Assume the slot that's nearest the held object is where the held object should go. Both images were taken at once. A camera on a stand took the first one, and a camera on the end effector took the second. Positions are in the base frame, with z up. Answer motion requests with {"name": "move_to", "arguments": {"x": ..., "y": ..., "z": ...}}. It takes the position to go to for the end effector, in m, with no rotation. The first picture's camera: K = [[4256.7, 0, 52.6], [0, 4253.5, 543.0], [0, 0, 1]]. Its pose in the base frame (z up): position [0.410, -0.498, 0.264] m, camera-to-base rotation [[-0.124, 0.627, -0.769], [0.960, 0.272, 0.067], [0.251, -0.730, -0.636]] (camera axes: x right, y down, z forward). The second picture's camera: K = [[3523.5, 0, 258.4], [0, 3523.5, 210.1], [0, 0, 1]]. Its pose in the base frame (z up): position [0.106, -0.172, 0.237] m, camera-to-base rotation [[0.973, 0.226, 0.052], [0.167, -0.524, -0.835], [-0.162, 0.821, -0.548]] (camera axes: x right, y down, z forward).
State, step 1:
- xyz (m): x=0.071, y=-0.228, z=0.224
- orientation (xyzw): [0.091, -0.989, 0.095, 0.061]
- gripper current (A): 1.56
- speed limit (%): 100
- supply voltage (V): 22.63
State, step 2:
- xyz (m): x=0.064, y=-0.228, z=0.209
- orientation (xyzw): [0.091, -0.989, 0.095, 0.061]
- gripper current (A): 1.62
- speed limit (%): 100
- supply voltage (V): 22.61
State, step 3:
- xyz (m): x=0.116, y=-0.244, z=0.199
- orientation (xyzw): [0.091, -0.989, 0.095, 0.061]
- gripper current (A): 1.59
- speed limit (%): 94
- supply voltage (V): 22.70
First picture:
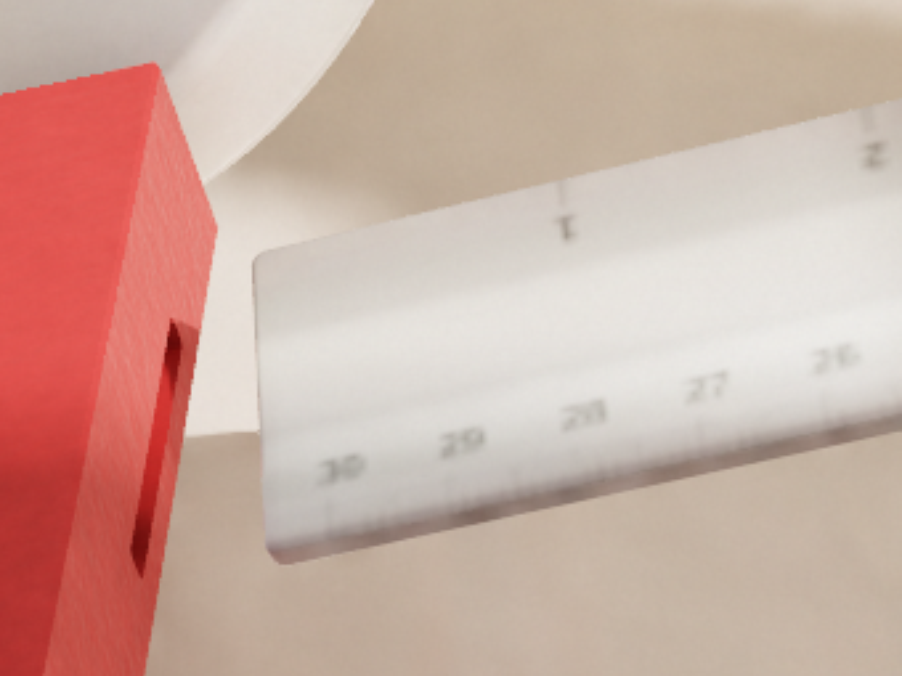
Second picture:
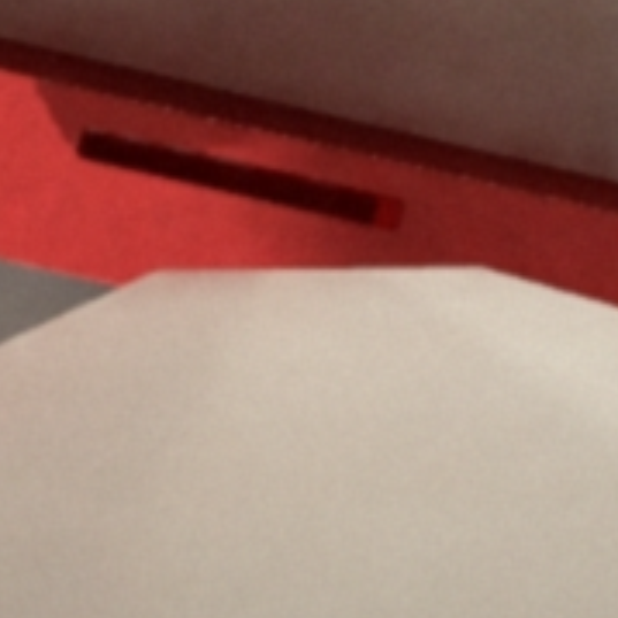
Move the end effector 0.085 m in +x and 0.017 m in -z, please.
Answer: {"name": "move_to", "arguments": {"x": 0.201, "y": -0.244, "z": 0.182}}
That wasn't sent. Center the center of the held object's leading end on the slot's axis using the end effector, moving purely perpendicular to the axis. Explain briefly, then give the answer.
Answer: Now at x=0.116, y=-0.244, z=0.199
Move by x=-0.009, y=0.005, z=-0.007
x: 0.116 - 0.009 = 0.107
y: -0.244 + 0.005 = -0.239
z: 0.199 - 0.007 = 0.192
So: {"name": "move_to", "arguments": {"x": 0.107, "y": -0.239, "z": 0.192}}
